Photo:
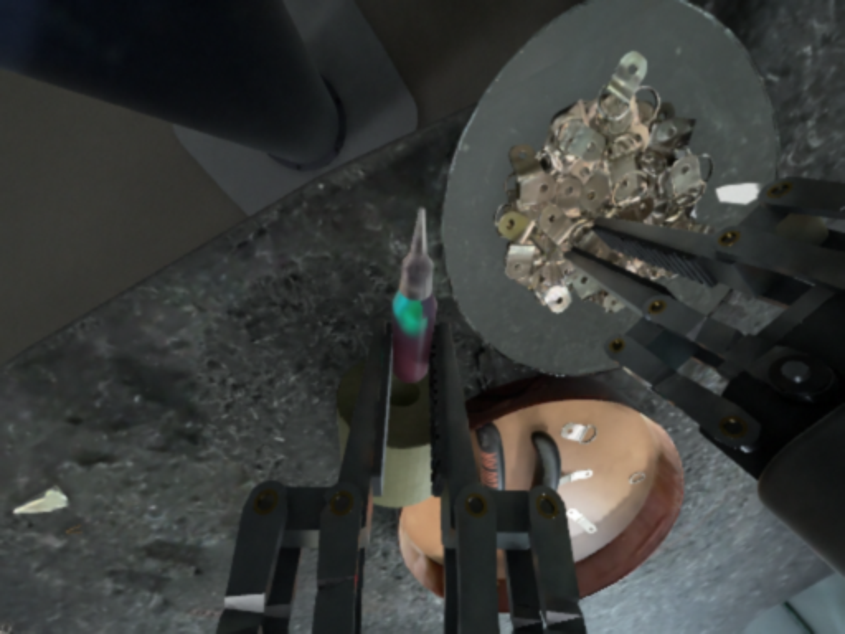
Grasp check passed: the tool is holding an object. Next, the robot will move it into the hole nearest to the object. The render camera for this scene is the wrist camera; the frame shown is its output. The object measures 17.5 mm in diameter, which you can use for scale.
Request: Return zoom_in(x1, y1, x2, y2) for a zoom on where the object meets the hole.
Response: zoom_in(320, 250, 530, 460)
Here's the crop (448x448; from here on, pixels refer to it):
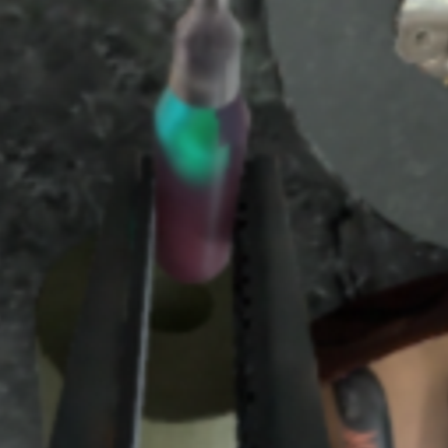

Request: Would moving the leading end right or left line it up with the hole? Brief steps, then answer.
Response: Leading end at (191, 253), hole at (173, 302)
Gap along the axis ≈ 18.3 mm
Pushed straight in, it lands at (186, 309)
Its miss has a component of 13.2 px right
Scale that way ≈ 4.11 px/mm
Offset = 13.2 / 4.11 = 3.2 mm
=> Left

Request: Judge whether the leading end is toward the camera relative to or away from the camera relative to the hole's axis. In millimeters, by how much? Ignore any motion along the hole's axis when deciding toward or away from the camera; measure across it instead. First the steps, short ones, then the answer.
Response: Leading end at (191, 253), hole at (173, 302)
Gap along the axis ≈ 18.3 mm
Pushed straight in, it lands at (186, 309)
Its miss has a component of 6.1 px toward the camera
Scale that way ≈ 3.03 px/mm
Offset = 6.1 / 3.03 = 2.0 mm
=> Toward, 2.0 mm

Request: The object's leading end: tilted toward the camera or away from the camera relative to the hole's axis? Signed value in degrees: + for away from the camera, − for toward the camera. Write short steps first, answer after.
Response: Leading end at (191, 253)
50 mm back along its center line: (203, 90)
If it were straight, that would be at (207, 57)
The difference has a component of 27.1 px toward the camera
At about 2.5 px/mm, that's 27.1 / 2.5 = 10.8 mm
Its rear end leans asin(10.8 / 50) = 12° that way, so its leading end points away from the camera
=> 12
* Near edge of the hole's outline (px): (171, 333)
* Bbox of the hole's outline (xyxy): [133, 274, 213, 333]
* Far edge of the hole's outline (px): (176, 274)
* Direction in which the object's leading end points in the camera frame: [-0.07, 0.70, 0.71]
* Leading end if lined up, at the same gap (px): (177, 246)
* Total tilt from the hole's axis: 13°
